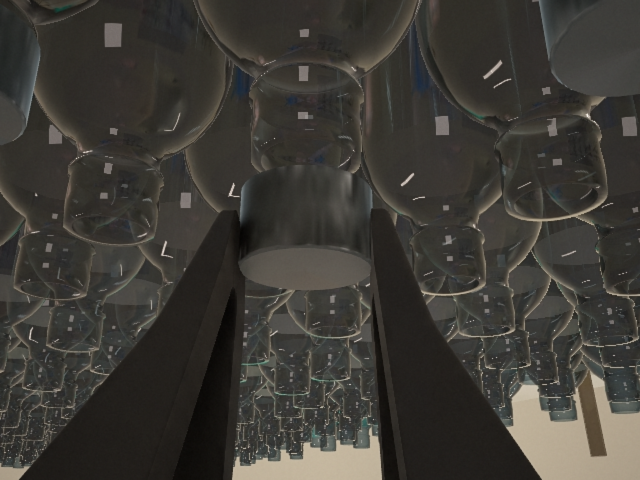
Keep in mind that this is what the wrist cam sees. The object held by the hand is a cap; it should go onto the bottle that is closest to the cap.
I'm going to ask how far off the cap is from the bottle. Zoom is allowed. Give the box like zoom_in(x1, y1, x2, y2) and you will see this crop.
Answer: zoom_in(140, 60, 390, 310)
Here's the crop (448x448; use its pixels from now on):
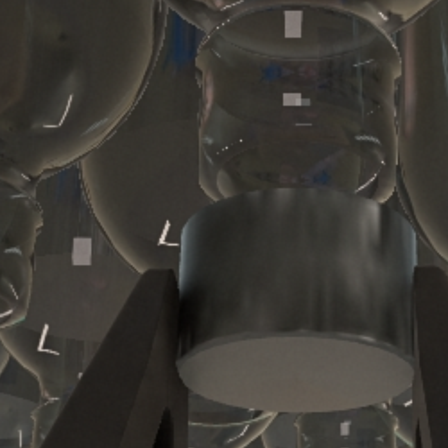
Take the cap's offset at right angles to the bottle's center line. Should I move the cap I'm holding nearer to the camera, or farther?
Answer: I should move it farther.
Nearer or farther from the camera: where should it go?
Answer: farther
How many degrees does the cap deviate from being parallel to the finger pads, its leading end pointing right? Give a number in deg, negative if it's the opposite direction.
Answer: -0.2
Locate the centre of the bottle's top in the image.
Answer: x=297, y=183
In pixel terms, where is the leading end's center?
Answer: x=299, y=243
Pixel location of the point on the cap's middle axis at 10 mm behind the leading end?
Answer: x=298, y=321
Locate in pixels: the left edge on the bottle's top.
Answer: x=198, y=182
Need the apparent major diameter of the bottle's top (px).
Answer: 197
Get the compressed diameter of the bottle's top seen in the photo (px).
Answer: 97
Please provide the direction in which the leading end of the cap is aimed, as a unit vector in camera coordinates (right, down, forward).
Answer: [0.00, -0.93, 0.37]
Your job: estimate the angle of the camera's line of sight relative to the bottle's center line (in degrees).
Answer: 60.8
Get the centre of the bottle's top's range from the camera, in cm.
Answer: 14.2 cm
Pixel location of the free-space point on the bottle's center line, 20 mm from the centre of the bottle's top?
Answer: x=296, y=333
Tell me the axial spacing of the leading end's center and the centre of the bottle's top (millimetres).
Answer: 9.1
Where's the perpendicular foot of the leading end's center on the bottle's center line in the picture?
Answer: x=297, y=249
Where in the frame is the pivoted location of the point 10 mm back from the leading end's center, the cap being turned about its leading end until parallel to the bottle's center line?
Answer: x=298, y=320
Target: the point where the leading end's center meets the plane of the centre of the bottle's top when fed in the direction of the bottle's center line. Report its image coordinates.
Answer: x=299, y=176
